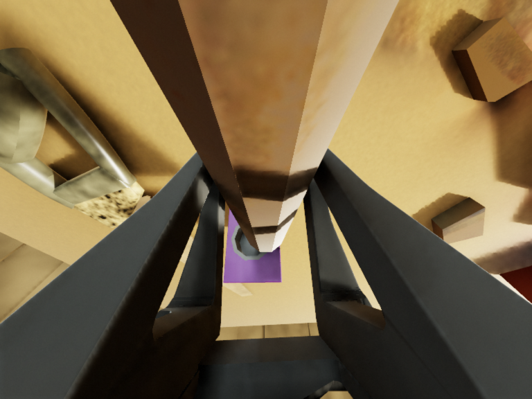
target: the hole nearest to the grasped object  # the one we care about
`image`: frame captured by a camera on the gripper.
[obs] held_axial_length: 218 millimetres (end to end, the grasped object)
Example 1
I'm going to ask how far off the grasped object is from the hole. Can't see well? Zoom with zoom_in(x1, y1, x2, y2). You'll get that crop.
zoom_in(190, 130, 310, 250)
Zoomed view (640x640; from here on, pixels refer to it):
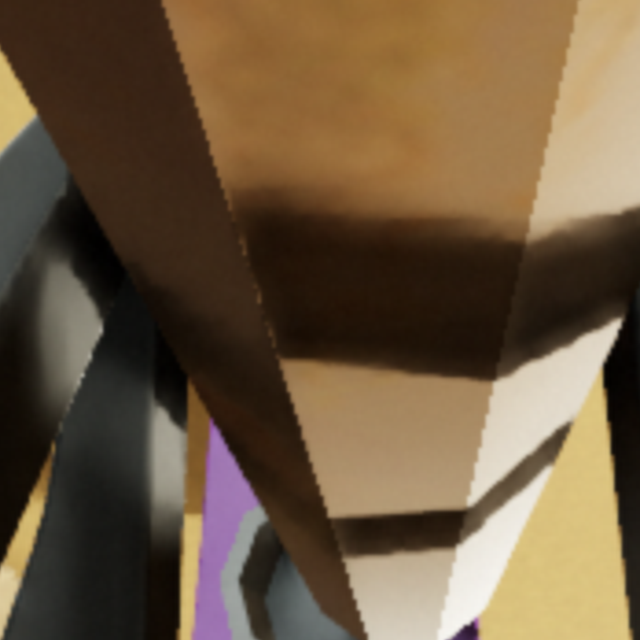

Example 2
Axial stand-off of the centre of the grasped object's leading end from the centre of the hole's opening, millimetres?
Can't tell exactly when looking along the axis: about 12 to 31 mm. A side view would help.

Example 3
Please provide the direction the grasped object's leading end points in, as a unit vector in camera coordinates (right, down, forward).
[0.00, 0.42, 0.91]

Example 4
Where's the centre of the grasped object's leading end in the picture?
(402, 554)

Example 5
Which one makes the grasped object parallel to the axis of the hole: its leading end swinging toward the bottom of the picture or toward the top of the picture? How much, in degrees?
1 degree up

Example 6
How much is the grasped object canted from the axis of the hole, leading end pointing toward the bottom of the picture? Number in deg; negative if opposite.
1

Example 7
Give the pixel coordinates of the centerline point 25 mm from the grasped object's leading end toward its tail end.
(400, 518)

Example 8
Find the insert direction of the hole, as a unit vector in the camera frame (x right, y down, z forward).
[0.08, 0.41, 0.91]

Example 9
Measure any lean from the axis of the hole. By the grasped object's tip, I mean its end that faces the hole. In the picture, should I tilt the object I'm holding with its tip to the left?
No

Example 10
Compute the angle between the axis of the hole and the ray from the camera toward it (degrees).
14

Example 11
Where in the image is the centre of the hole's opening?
(329, 577)
